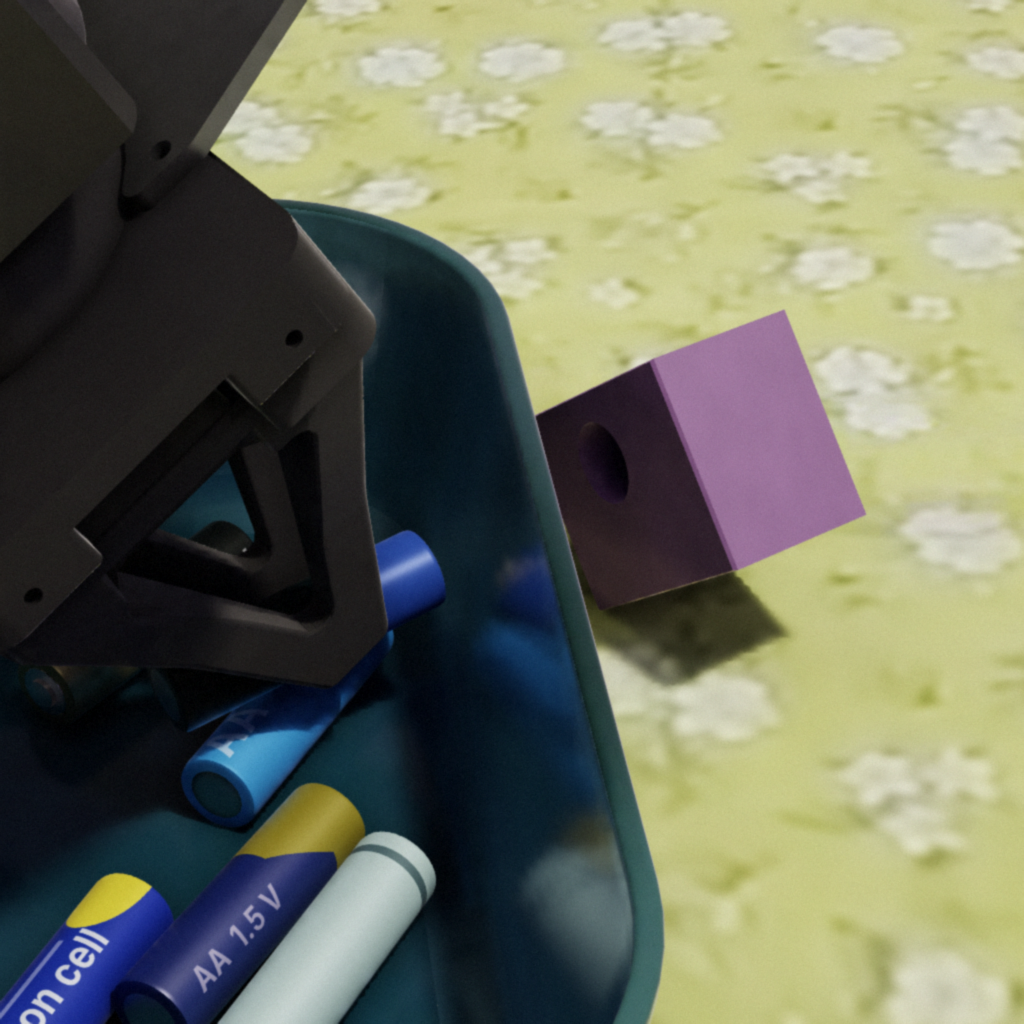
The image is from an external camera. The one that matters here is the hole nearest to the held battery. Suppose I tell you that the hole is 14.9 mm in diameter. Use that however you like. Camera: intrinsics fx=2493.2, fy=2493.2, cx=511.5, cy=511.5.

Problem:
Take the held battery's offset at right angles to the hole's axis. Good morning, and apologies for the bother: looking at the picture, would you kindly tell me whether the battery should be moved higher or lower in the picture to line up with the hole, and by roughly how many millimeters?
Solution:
Higher, by 5.1 mm
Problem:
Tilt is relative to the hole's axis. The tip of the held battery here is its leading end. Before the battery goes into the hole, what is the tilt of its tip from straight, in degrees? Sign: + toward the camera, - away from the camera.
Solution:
+4°
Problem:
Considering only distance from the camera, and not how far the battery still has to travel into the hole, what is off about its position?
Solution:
It is too close to the camera
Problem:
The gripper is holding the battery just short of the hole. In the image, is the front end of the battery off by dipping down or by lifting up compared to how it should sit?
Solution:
up
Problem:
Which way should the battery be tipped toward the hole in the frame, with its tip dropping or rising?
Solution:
dropping
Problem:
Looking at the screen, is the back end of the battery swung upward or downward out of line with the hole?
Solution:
downward
